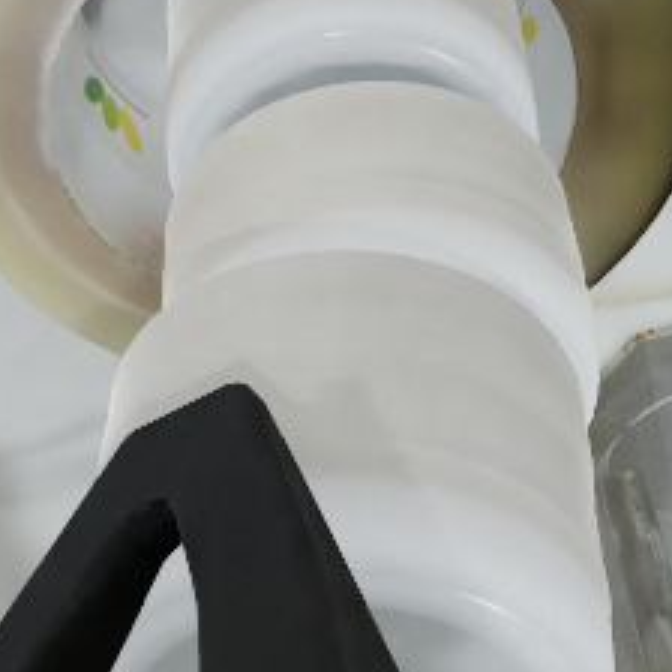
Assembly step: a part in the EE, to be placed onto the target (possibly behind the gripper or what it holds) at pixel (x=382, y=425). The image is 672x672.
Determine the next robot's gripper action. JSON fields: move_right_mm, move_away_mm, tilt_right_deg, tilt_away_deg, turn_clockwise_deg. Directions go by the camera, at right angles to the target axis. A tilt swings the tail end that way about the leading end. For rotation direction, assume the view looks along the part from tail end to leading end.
{"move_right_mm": 4.4, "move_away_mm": 6.8, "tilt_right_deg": 4, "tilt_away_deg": 3, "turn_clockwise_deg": 0}

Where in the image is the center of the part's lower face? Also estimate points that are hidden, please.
(345, 430)

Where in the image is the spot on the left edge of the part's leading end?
(113, 438)

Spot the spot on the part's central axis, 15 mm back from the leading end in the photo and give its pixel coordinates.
(343, 532)

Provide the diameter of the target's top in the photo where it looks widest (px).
420 px

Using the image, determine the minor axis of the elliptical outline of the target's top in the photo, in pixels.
273 px

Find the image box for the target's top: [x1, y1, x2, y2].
[174, 274, 592, 550]

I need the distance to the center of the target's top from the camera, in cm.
18.8 cm

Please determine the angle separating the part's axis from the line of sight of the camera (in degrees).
47°

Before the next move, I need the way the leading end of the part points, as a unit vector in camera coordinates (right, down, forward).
[0.06, -0.69, 0.72]

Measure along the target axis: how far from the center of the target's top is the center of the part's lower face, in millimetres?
6.2 mm

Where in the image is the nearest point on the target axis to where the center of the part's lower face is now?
(386, 465)

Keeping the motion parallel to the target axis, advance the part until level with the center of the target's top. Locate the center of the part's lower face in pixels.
(342, 389)

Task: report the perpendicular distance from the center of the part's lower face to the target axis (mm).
8.1 mm
